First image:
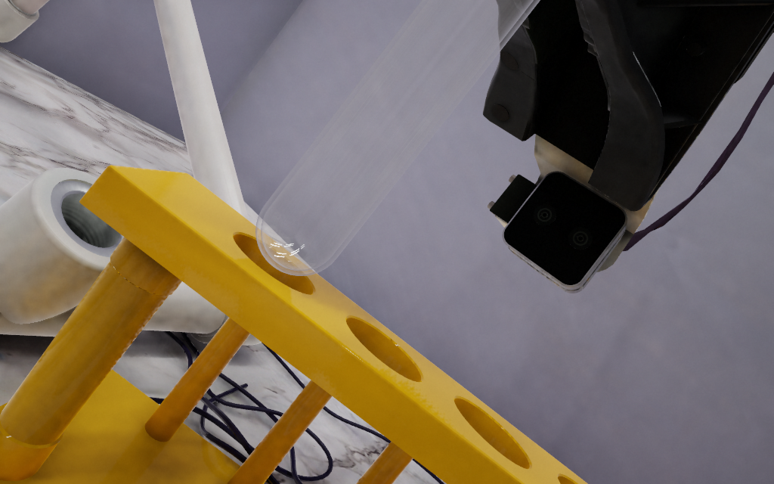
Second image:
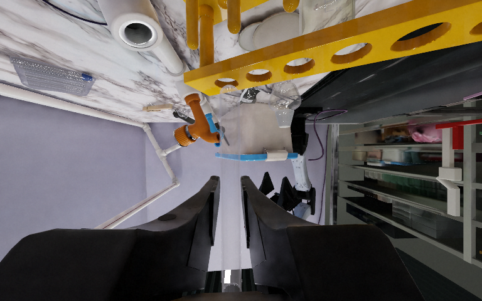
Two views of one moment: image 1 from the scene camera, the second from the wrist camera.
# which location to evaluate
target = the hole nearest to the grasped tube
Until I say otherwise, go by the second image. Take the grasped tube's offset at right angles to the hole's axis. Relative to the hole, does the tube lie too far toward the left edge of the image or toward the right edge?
It lies too far toward the right edge.
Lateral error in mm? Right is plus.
2.8 mm
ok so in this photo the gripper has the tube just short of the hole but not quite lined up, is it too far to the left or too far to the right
too far to the right
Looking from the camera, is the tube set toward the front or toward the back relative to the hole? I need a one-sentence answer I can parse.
It is set toward the back.
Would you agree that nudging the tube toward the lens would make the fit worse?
No
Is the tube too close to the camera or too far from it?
Too far
